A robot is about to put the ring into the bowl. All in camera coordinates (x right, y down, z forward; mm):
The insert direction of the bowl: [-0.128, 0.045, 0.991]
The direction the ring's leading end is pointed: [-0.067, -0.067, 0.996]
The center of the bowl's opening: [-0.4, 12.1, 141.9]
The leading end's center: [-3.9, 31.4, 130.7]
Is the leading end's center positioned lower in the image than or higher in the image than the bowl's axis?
Lower
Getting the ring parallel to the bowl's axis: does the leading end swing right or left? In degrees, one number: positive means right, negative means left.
-3
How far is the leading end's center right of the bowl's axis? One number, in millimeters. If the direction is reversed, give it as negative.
-4.8
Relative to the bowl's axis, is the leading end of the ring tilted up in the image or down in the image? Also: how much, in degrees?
Up, 6°
